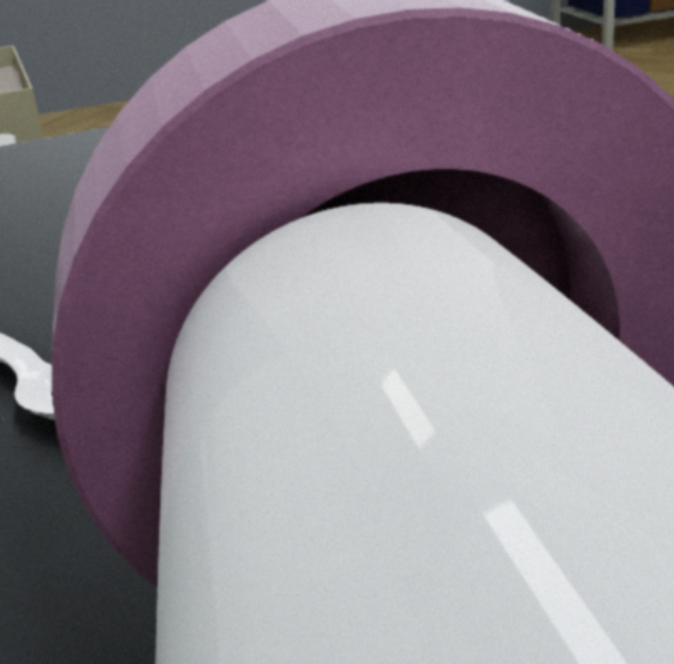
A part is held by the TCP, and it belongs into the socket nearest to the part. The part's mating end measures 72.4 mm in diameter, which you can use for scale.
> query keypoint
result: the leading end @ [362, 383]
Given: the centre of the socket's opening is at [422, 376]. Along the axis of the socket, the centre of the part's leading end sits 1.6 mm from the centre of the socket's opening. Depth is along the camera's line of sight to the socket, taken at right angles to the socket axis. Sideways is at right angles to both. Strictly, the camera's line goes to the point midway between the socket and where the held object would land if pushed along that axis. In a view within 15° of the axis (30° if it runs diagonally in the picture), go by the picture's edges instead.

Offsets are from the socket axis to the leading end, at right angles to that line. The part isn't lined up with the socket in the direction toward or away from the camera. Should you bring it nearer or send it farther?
Farther
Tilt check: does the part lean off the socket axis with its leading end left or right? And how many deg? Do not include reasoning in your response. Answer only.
right, 1 deg
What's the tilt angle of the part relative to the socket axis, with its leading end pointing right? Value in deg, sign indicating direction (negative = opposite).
+1
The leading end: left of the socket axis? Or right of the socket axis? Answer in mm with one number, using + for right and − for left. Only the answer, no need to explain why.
-10.0
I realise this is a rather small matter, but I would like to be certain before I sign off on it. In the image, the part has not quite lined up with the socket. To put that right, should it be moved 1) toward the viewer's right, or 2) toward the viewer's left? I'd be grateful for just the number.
1
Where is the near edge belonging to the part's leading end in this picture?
[273, 227]
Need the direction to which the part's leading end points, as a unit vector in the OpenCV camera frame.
[-0.22, -0.45, 0.86]
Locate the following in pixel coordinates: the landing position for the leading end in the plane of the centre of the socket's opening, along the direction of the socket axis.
[360, 379]
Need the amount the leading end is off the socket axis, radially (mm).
11.6 mm
